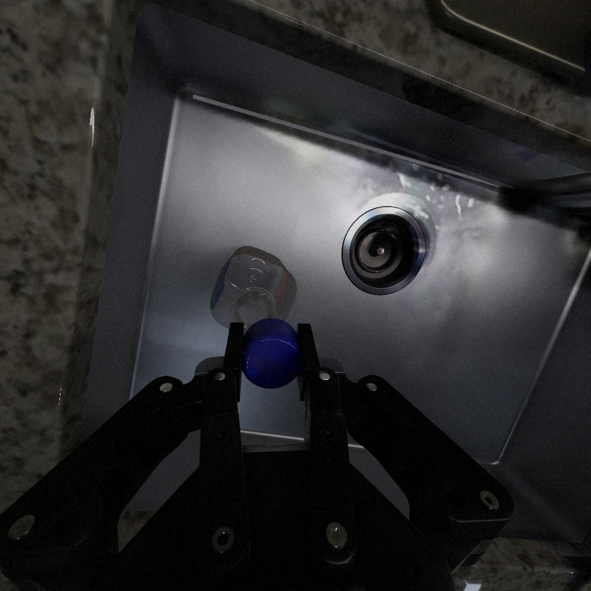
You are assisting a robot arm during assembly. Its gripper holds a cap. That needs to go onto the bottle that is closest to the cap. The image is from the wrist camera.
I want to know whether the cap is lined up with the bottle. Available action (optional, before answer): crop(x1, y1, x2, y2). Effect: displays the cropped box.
crop(220, 260, 350, 390)
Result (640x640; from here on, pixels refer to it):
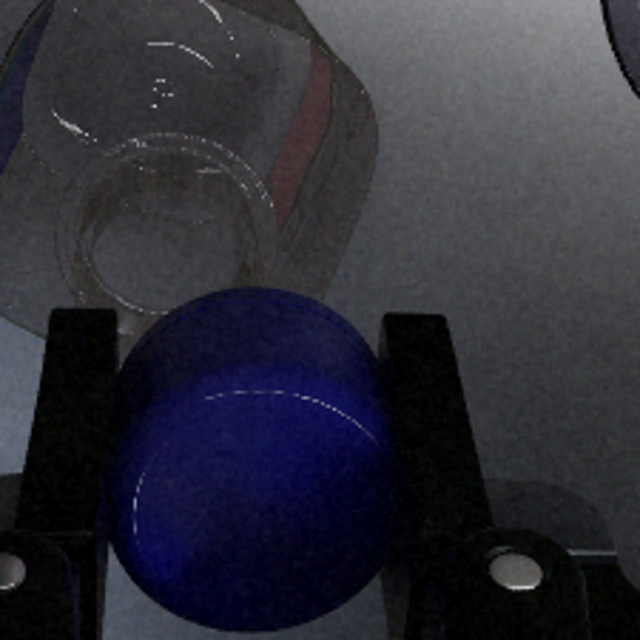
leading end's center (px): (250, 413)
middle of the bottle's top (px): (168, 280)
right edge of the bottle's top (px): (265, 271)
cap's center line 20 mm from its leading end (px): (257, 503)
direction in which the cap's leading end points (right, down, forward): [-0.11, -0.30, 0.95]
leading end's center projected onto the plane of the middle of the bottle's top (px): (237, 325)
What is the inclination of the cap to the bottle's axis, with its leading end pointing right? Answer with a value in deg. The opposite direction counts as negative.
+2
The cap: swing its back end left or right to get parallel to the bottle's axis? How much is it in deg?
right, 2°
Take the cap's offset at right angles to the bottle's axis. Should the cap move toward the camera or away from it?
toward
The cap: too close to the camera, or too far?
Too far
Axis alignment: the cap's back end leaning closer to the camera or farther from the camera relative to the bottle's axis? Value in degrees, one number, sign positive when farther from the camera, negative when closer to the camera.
+4
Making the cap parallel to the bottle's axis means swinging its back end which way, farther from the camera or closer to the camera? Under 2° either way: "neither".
closer
